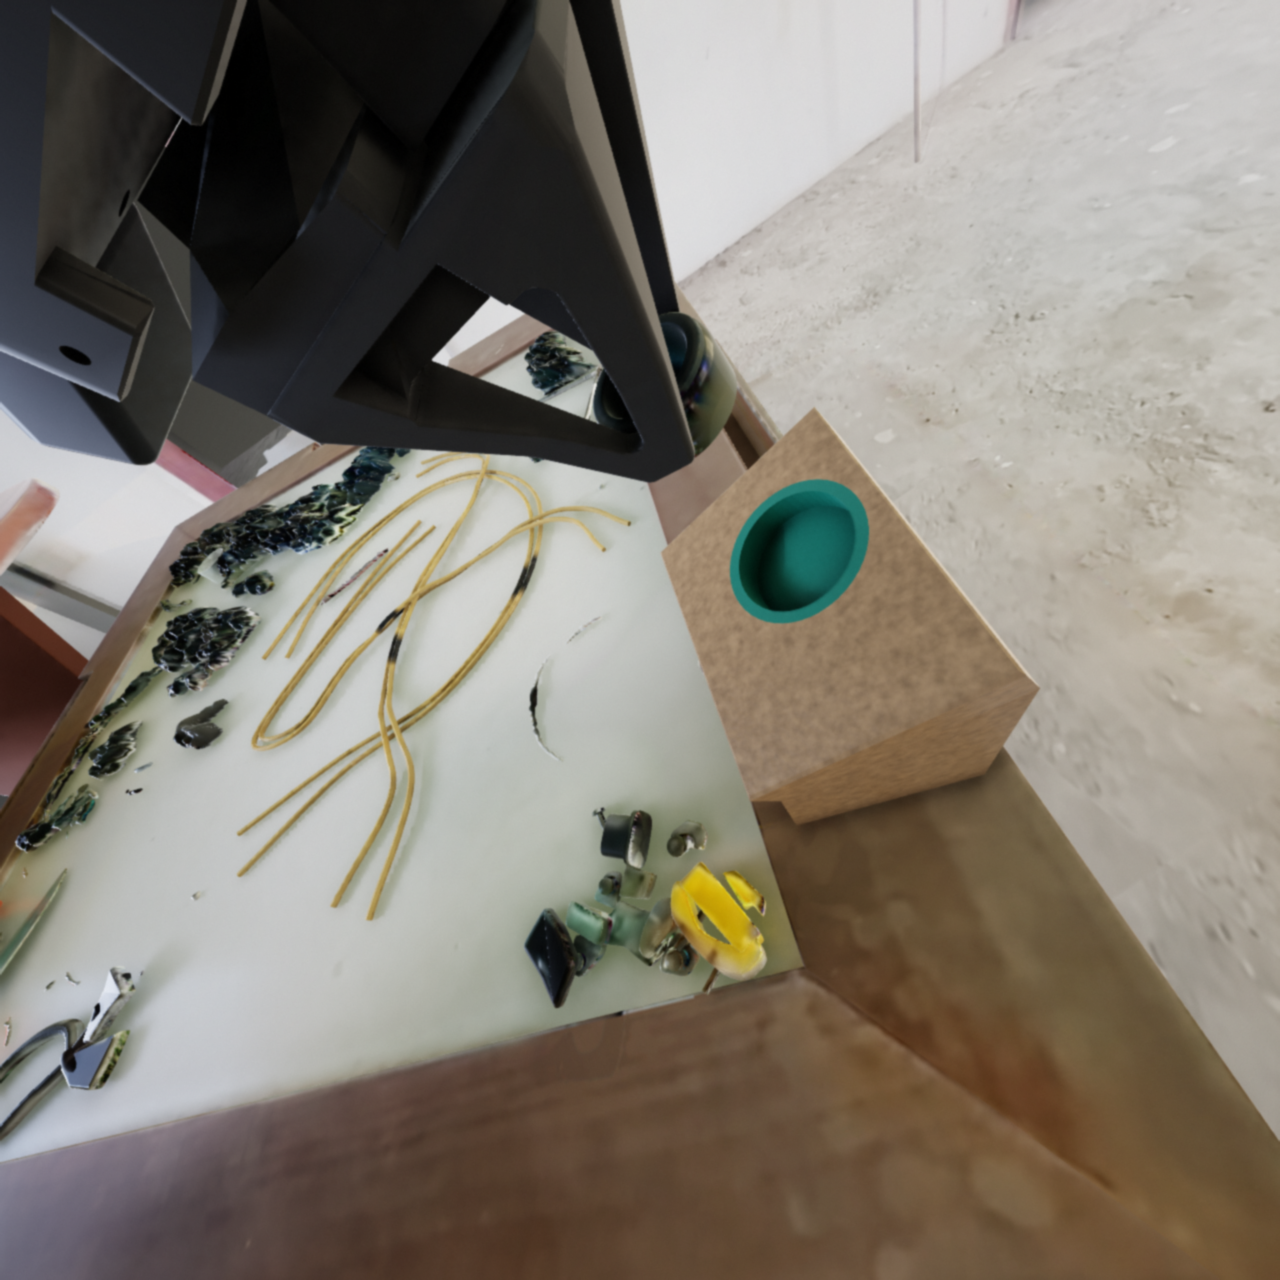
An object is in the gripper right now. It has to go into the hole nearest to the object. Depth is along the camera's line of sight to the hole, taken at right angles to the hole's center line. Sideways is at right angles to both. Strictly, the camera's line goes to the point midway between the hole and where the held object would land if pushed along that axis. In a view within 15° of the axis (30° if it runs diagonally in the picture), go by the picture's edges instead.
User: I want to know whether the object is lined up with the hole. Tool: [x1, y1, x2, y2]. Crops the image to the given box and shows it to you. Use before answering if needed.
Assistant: [570, 270, 950, 650]
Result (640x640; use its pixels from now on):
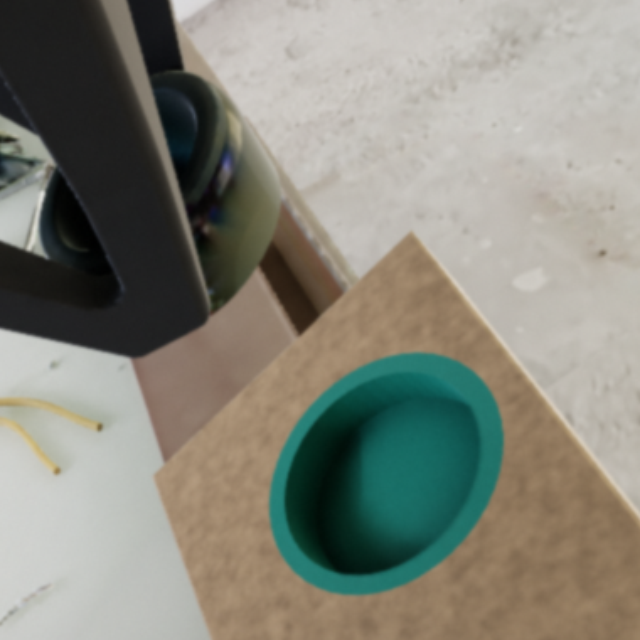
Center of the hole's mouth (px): (372, 473)
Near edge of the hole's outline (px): (445, 530)
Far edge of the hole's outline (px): (312, 424)
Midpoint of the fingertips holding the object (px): (169, 242)
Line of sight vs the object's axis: 52°
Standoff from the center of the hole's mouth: 39 mm
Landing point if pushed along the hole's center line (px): (315, 352)
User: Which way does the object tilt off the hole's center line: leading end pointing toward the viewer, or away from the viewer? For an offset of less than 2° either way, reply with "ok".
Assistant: Away
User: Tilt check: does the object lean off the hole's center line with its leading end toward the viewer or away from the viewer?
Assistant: Away
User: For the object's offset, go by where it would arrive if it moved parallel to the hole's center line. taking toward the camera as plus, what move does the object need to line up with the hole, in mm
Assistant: +30 mm
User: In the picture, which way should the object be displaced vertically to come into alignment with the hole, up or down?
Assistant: Down
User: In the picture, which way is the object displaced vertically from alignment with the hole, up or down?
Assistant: Up
